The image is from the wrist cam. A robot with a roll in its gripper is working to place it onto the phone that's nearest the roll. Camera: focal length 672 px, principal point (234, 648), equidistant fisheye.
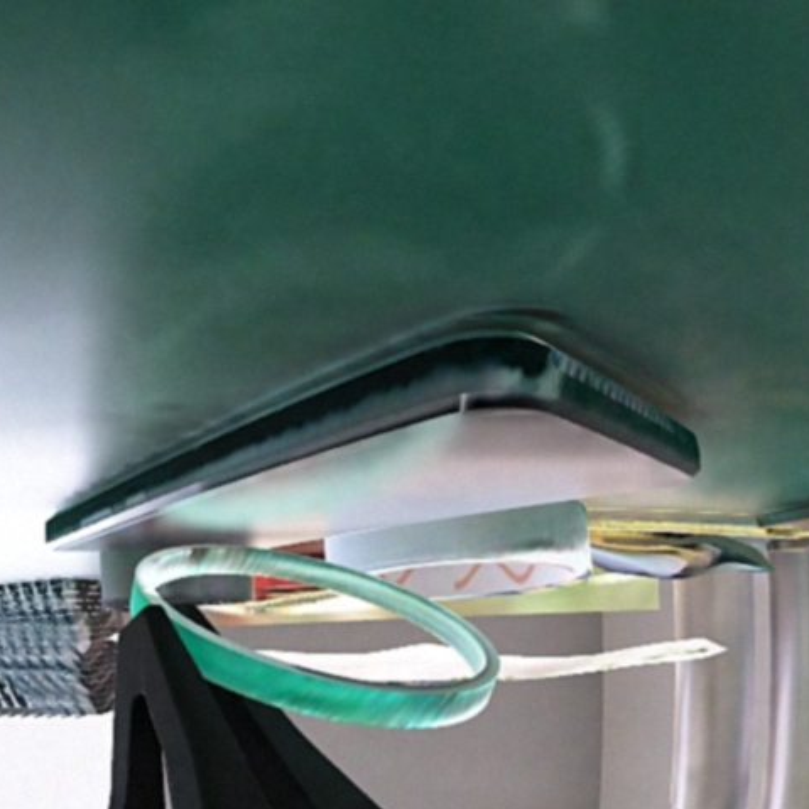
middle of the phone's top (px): (310, 514)
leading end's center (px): (322, 603)
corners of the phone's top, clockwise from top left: (39, 552), (512, 392), (712, 483), (249, 552)
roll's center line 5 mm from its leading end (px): (316, 624)
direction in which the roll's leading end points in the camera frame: [0.21, -0.90, -0.38]
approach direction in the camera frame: [-0.05, -1.00, -0.05]
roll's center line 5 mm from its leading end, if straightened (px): (323, 626)
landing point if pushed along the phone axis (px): (317, 513)
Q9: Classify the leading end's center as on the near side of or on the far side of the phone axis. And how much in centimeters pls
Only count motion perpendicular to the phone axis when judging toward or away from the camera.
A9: Hard to tell from this view: probably between 0.3 cm to the near side and 0.9 cm to the far side. I'd look again from closer, or from another side.
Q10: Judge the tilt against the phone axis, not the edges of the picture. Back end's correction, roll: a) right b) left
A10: a
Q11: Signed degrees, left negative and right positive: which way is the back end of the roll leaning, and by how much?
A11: -17°
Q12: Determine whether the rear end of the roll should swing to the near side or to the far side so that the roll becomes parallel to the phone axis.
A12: near side
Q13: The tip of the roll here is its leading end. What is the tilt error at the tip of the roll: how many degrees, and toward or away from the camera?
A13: 18° toward the camera
